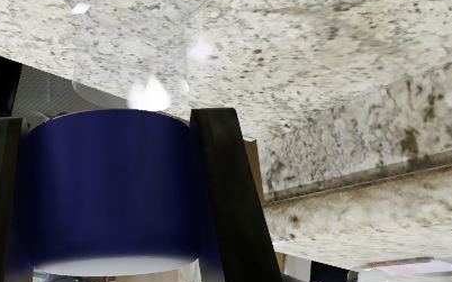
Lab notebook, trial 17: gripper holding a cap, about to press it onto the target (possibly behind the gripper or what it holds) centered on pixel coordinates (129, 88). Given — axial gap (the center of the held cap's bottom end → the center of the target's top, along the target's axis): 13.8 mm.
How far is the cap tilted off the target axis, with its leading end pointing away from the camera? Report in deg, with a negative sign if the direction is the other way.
0
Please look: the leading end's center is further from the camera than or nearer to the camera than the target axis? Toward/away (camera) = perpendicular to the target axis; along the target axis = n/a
nearer
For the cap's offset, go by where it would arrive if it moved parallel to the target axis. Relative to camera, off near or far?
Near
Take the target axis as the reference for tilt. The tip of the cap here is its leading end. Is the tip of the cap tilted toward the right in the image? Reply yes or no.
no
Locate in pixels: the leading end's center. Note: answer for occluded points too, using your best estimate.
(108, 140)
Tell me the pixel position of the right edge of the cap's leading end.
(190, 137)
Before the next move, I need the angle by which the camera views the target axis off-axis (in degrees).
64
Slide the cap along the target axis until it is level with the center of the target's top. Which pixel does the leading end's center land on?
(113, 73)
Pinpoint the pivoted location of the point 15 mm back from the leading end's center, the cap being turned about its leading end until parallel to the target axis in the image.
(101, 230)
